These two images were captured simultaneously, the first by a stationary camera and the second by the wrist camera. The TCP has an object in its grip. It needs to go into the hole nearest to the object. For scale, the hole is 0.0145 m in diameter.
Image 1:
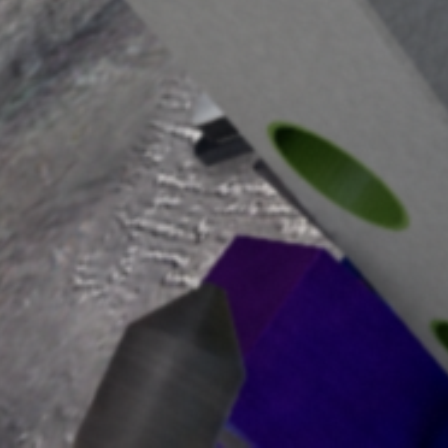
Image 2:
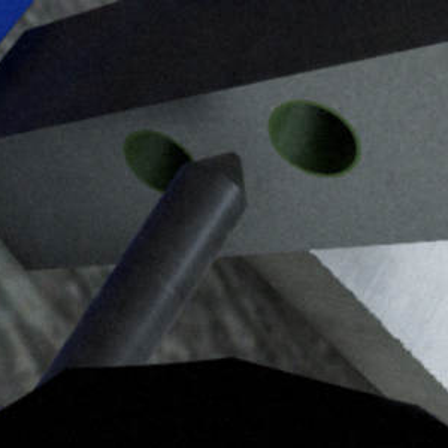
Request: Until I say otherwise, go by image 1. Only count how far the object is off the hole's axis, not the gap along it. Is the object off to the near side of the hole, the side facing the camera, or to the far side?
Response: far

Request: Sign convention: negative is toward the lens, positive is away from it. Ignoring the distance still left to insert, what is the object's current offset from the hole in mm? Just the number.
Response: 9.1

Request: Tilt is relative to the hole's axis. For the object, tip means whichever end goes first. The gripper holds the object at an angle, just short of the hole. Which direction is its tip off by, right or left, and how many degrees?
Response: Left, 13 degrees

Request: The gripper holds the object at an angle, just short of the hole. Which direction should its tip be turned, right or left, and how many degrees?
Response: Right, 13 degrees

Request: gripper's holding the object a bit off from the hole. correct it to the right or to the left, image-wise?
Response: to the right

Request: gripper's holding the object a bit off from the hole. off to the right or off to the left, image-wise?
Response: to the left

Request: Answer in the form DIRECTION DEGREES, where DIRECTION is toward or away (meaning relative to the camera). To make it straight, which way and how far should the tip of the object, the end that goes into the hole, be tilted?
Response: away 2

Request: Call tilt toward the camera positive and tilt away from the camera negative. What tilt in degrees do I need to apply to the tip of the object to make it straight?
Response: -2°

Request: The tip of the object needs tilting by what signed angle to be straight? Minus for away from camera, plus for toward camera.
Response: -2°
